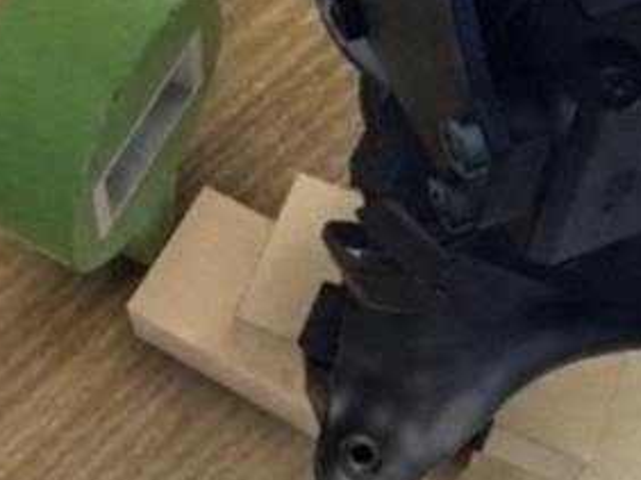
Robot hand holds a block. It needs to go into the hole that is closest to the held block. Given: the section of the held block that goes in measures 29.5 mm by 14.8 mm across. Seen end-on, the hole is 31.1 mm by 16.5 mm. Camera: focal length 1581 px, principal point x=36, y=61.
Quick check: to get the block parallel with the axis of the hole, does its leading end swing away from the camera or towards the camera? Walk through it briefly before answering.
If it were straight, the block would be seen about 80° from end-on
It's seen about 82° from end-on
Its tail end leans 82 - 80 = 2° away from the camera, so its leading end points towards the camera
So: away
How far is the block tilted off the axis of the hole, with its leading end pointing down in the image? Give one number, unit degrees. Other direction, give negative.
+5
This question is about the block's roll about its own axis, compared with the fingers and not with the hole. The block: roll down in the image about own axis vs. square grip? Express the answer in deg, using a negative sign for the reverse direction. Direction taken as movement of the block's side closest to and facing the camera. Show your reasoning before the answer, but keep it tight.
Across its leading end, its midline runs from x=232, y=332 to x=296, y=188
Square in the fingers, that would run from x=232, y=332 to x=296, y=189
So it's rolled about 1° down in the image
So: +1
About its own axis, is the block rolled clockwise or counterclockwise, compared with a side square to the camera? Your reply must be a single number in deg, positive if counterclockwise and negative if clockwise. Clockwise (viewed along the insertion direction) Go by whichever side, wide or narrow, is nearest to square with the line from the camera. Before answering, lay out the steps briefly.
Across its leading end, its midline runs from x=232, y=332 to x=296, y=188
Square to the camera, that would run from x=235, y=338 to x=295, y=180
So it's rolled about 21° clockwise
So: -21
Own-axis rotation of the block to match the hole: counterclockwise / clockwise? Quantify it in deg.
clockwise, 2°
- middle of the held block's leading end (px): x=265, y=259
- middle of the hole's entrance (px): x=150, y=133
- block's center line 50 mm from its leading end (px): x=550, y=371
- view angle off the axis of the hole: 74°
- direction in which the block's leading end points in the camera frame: [-0.89, -0.33, 0.32]
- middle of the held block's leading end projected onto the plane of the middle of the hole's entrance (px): x=121, y=187
